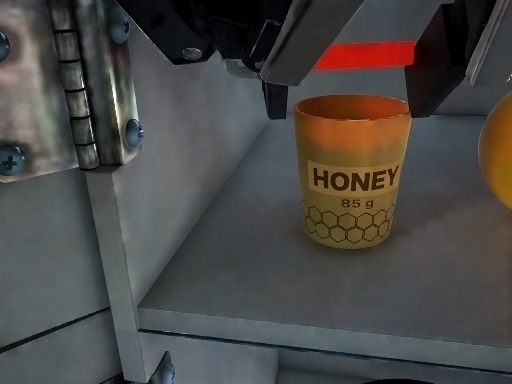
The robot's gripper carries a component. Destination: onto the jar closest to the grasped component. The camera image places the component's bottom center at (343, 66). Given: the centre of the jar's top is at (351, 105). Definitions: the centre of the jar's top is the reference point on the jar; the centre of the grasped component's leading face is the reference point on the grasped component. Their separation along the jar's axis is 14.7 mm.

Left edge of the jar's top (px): (293, 105)
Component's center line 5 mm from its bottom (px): (343, 52)
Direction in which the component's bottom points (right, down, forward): [0.04, 0.96, 0.29]
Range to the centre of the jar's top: 18.2 cm
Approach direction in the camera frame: [0.03, 0.92, 0.40]
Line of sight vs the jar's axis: 77°
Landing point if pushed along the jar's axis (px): (341, 105)
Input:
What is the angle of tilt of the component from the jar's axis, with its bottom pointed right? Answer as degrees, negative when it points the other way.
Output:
2
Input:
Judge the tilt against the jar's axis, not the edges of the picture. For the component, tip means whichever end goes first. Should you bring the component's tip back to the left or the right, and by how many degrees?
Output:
The left, 2°
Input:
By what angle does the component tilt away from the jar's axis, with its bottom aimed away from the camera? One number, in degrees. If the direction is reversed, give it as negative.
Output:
-6
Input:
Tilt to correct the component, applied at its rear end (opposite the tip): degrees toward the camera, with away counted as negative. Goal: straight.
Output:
6°
